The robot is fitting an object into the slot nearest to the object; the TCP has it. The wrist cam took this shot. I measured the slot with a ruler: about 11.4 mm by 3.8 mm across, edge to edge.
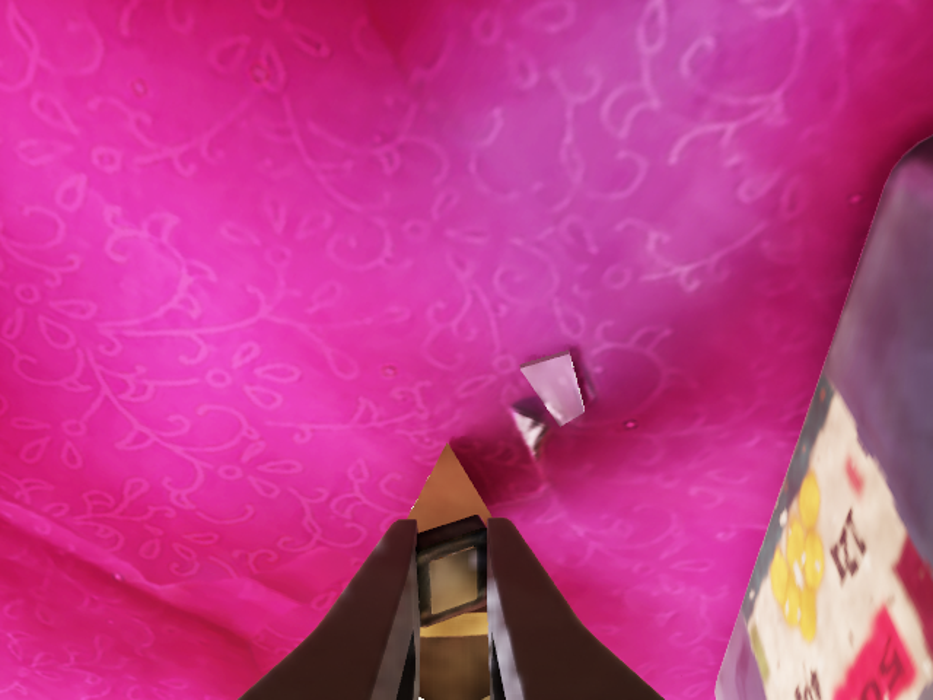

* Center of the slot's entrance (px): [452, 624]
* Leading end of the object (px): [451, 610]
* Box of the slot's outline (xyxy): [413, 612, 492, 636]
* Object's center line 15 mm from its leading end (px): [448, 535]
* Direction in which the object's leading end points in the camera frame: [0.01, 0.84, 0.55]
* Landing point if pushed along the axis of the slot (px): [451, 620]
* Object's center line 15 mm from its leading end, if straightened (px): [449, 537]
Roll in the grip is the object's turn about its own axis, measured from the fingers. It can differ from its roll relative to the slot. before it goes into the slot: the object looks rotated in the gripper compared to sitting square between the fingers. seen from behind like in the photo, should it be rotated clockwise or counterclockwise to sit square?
clockwise
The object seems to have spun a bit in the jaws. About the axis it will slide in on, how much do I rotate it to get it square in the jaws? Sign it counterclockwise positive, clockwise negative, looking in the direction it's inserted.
-23°
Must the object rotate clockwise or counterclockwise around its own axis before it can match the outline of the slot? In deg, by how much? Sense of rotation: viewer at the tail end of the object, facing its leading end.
Clockwise, 21 degrees
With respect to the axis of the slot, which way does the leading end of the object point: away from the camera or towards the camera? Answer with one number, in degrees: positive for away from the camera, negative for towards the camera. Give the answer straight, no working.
-1
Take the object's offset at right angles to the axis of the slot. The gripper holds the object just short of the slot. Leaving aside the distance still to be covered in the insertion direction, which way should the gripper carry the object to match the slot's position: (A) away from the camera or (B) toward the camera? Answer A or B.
B
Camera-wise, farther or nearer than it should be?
Farther
